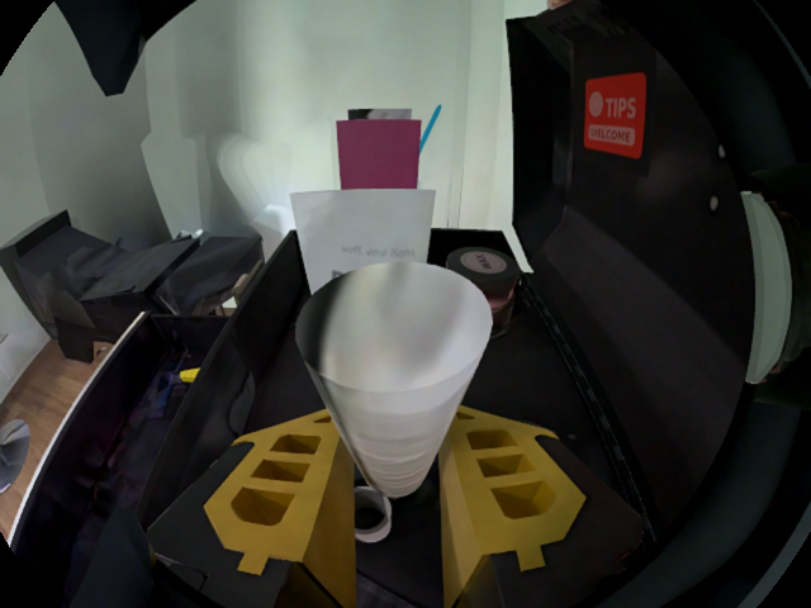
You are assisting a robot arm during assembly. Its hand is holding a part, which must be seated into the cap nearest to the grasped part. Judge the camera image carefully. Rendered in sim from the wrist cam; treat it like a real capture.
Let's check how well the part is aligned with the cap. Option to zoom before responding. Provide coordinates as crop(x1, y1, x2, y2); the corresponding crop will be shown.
crop(290, 350, 510, 570)
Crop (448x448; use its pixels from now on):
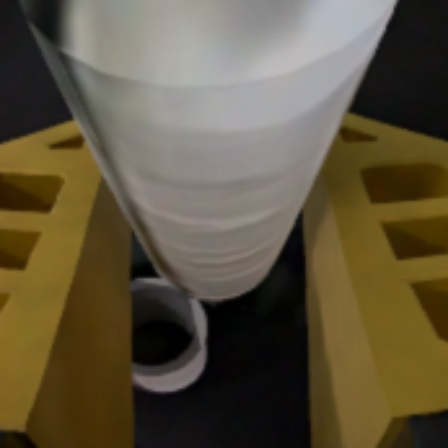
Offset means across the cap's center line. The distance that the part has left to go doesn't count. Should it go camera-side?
Yes.
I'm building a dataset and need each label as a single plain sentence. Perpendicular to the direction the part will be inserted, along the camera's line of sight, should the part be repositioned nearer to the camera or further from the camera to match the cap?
It should be repositioned nearer to the camera.
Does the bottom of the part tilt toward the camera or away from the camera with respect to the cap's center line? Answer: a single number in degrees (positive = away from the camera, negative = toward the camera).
9
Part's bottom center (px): (212, 268)
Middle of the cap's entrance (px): (150, 326)
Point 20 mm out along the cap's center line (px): (141, 295)
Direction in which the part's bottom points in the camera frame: [-0.03, 0.72, 0.70]
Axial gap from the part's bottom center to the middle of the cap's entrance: 0.005 m
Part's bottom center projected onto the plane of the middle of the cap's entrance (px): (212, 276)
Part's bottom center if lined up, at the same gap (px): (148, 319)
